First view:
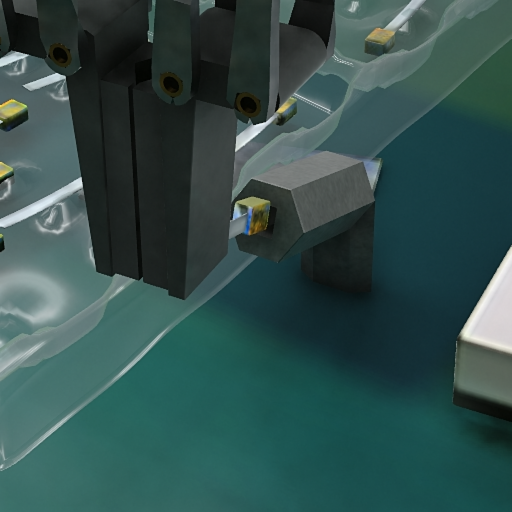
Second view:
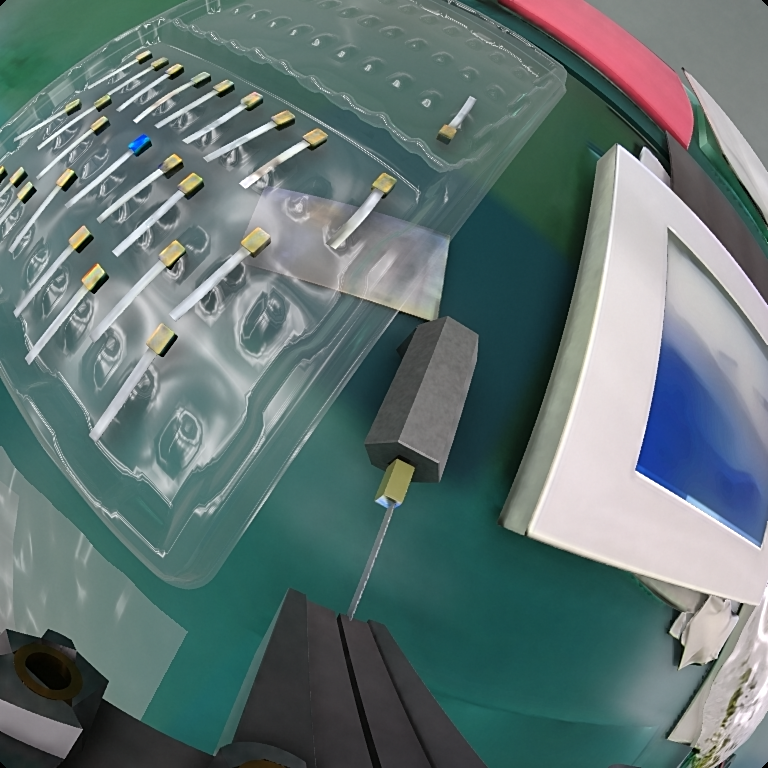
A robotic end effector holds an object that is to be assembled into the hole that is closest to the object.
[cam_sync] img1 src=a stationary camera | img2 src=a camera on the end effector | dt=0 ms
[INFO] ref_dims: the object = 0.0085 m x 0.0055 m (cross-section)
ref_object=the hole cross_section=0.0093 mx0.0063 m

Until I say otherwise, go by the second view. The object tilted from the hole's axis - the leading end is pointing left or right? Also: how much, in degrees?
left, 1 degree
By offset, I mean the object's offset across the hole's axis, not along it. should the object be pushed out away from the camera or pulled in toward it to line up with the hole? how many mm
pushed out away from the camera, 2.6 mm
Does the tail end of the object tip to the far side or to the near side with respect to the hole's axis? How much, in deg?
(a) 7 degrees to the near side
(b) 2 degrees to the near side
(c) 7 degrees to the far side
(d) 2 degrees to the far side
b
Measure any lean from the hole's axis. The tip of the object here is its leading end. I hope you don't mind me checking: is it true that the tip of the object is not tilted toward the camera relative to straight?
Yes
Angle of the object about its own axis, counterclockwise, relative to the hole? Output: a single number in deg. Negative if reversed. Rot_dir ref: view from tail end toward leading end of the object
2
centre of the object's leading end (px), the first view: [260, 212]
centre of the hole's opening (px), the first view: [264, 220]
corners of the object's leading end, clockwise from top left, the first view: [253, 196], [271, 200], [266, 229], [249, 225]
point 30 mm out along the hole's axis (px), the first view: [214, 241]
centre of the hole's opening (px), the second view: [402, 464]
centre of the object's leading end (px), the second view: [401, 466]
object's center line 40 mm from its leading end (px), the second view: [346, 603]
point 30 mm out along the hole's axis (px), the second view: [362, 561]
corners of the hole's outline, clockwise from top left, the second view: [387, 463], [399, 454], [418, 464], [405, 473]
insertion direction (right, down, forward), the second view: [0.36, -0.75, 0.56]
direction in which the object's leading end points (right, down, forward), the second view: [0.34, -0.73, 0.60]
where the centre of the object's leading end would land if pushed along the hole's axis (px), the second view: [403, 460]
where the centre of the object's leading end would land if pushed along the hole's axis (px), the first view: [263, 211]
